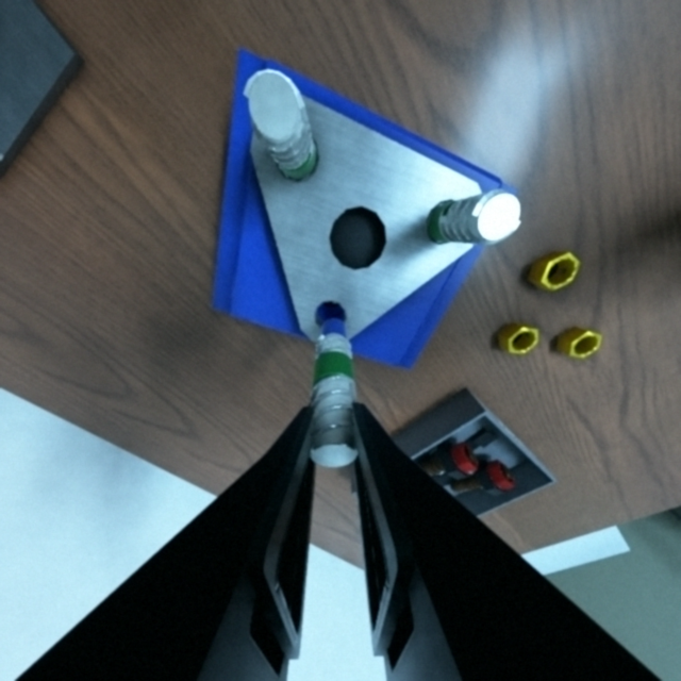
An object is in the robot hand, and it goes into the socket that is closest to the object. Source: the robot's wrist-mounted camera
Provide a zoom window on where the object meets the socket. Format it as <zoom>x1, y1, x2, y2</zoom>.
<zoom>270, 280, 410, 420</zoom>
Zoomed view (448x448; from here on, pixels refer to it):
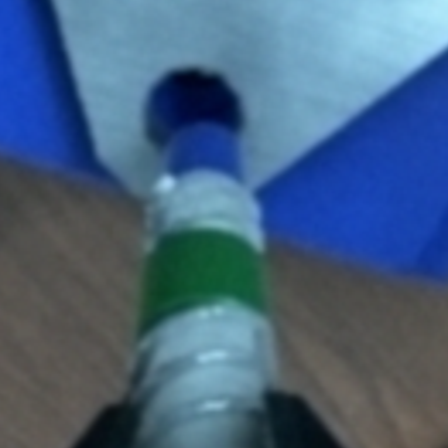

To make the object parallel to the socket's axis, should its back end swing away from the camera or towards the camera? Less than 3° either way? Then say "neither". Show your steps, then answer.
Leading end at (204, 148)
50 mm back along its center line: (204, 323)
If it were straight, that would be at (200, 281)
The difference has a component of 44.1 px away from the camera
At about 5.58 px/mm, that's 44.1 / 5.58 = 7.9 mm
Its back end leans asin(7.9 / 50) = 9° that way, so its leading end points towards the camera
So: Towards

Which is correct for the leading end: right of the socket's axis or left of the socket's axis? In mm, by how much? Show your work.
Leading end at (204, 148), socket at (193, 116)
Gap along the axis ≈ 10.0 mm
Pushed straight in, it lands at (204, 130)
Its miss has a component of 12.4 px right
Scale that way ≈ 4.54 px/mm
Offset = 12.4 / 4.54 = 2.7 mm
So: Right, 2.7 mm

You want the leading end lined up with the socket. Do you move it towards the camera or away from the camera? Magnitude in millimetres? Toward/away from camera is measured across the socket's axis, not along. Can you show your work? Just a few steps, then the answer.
Leading end at (204, 148), socket at (193, 116)
Gap along the axis ≈ 10.0 mm
Pushed straight in, it lands at (204, 130)
Its miss has a component of 13.6 px away from the camera
Scale that way ≈ 4.23 px/mm
Offset = 13.6 / 4.23 = 3.2 mm
So: Towards, 3.2 mm

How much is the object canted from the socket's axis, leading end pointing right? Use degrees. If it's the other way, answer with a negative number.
-1

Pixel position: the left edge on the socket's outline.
(141, 113)

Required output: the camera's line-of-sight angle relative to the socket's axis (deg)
20°

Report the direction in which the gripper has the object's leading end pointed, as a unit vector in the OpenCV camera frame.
[-0.02, -0.58, 0.81]

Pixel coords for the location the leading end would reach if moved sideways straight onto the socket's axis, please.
(191, 133)
